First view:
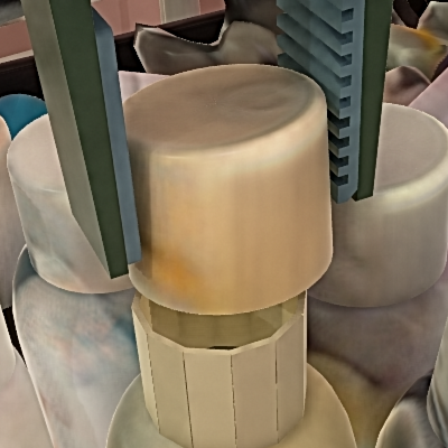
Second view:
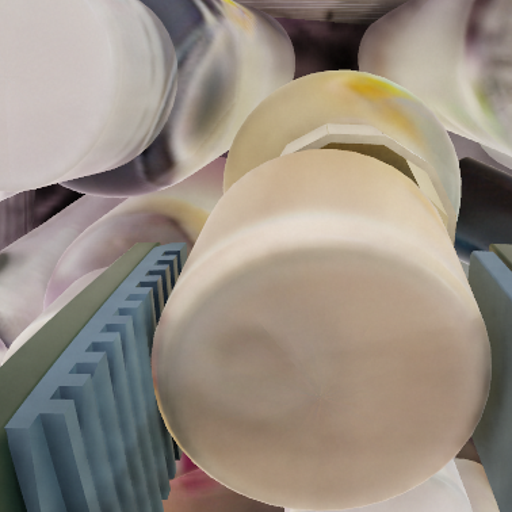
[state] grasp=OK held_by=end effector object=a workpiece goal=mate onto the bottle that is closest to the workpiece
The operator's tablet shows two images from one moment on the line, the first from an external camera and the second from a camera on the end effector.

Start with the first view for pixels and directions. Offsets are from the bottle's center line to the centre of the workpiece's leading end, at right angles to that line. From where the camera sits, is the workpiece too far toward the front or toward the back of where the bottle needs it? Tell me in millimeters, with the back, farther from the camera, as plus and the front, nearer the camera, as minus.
+6.0 mm
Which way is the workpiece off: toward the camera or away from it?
Away from the camera, 6.0 mm.
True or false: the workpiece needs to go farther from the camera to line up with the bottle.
False
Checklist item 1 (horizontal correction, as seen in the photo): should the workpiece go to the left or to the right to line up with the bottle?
Left
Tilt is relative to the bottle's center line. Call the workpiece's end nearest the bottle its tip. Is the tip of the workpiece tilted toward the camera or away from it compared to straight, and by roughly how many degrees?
Toward the camera, 7°
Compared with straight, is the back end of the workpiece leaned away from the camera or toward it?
Away from the camera
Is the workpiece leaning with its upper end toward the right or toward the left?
Its upper end is leaning toward the left.
